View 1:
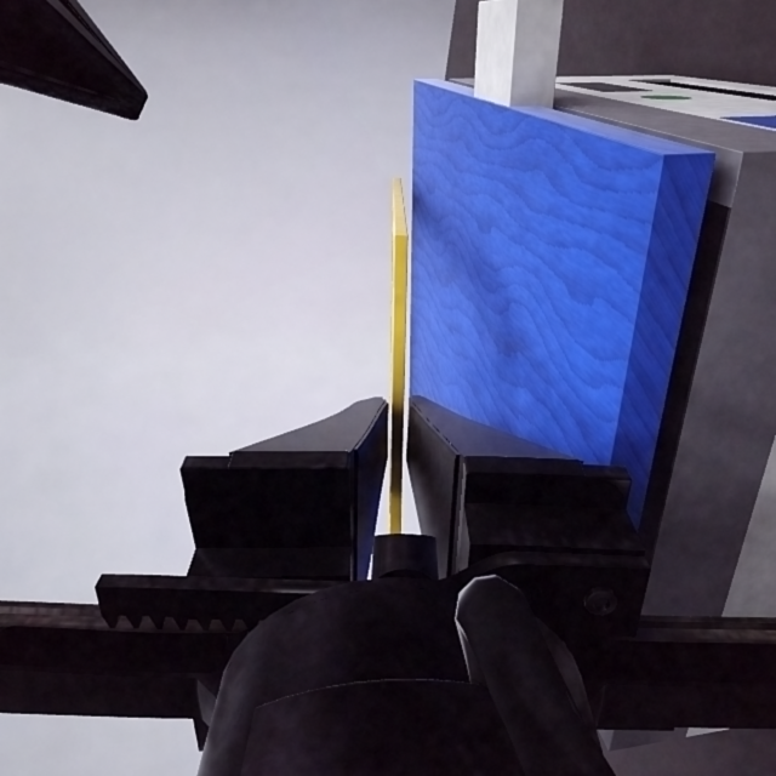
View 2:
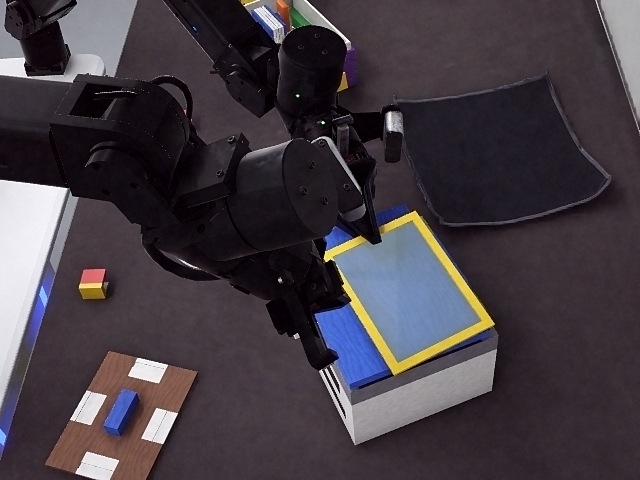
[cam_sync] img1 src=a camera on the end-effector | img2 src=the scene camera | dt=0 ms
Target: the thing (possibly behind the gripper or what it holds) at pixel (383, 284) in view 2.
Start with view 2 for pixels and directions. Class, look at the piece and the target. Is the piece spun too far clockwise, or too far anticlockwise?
anticlockwise
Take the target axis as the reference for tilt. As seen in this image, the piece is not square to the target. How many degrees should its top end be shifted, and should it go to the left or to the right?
4 degrees, to the left
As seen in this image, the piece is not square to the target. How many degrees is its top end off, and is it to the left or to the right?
4 degrees, to the right
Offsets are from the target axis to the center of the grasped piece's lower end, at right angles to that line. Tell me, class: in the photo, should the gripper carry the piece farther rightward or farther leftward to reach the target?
It should carry it farther leftward.
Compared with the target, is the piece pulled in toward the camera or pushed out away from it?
Pulled in
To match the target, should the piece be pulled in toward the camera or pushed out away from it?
Pushed out
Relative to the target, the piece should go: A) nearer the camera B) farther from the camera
B
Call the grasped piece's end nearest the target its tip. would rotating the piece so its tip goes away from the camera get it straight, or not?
no
